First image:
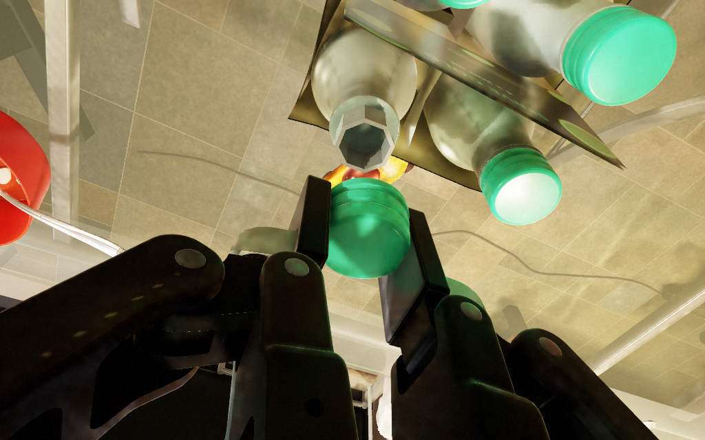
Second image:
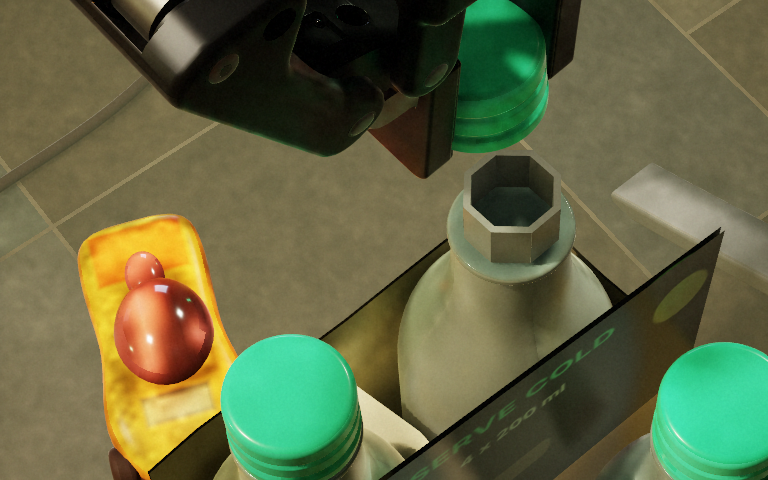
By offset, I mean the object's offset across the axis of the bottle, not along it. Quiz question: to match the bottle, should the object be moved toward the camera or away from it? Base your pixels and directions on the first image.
Toward it

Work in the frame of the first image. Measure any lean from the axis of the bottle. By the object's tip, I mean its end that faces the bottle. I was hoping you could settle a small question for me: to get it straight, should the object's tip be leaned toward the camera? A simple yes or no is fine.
No

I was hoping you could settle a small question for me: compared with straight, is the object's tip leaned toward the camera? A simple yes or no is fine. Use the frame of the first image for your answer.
Yes

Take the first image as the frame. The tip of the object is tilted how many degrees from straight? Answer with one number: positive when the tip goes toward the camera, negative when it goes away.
+5°

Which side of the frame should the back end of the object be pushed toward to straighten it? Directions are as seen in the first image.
Right

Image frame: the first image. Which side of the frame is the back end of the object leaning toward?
Left

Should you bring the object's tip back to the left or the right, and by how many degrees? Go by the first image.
The left, 2°
